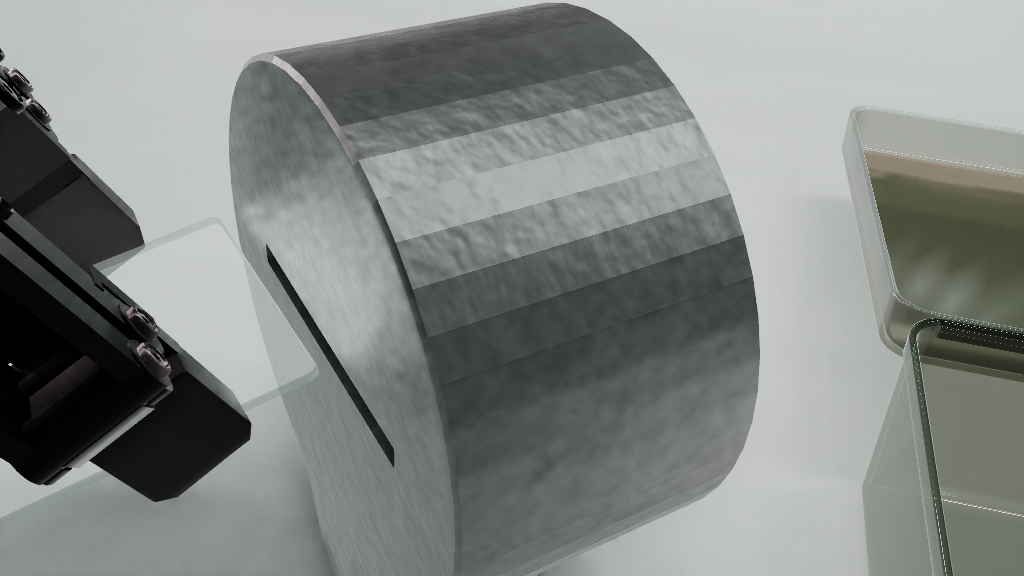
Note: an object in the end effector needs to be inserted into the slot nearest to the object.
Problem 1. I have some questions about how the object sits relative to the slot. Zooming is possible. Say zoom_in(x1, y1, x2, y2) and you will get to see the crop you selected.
zoom_in(70, 30, 560, 520)
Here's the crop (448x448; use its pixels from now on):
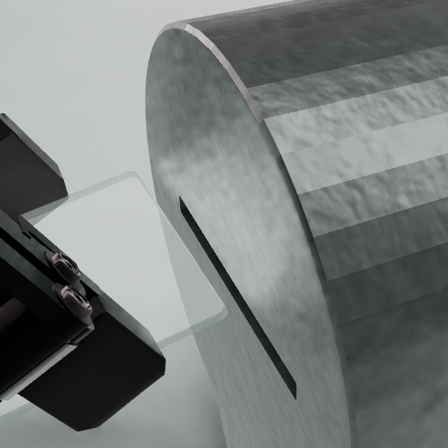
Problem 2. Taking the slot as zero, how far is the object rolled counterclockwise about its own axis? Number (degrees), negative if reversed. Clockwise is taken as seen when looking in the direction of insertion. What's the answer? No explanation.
4
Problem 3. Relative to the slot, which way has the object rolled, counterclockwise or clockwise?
Counterclockwise
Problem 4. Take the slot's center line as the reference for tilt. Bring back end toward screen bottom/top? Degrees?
Toward screen top, 8°
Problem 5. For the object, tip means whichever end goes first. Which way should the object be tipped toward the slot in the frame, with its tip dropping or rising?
dropping
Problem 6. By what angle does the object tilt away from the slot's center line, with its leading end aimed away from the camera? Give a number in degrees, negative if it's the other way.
-6
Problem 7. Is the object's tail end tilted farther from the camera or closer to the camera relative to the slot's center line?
Farther
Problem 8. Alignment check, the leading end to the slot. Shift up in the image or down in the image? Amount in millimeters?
12.1 mm down
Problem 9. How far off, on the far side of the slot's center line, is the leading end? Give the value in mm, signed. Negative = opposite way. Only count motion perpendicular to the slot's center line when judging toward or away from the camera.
17.4
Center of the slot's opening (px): (232, 288)
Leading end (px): (178, 235)
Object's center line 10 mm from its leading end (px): (128, 256)
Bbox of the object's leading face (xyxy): [135, 168, 229, 315]
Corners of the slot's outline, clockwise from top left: (178, 194), (296, 383), (296, 401), (180, 211)
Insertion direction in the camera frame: [0.86, -0.27, 0.43]
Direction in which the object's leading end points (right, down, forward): [0.85, -0.41, 0.33]
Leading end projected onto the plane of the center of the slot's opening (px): (191, 231)
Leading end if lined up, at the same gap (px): (218, 292)
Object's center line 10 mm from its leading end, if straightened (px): (126, 249)
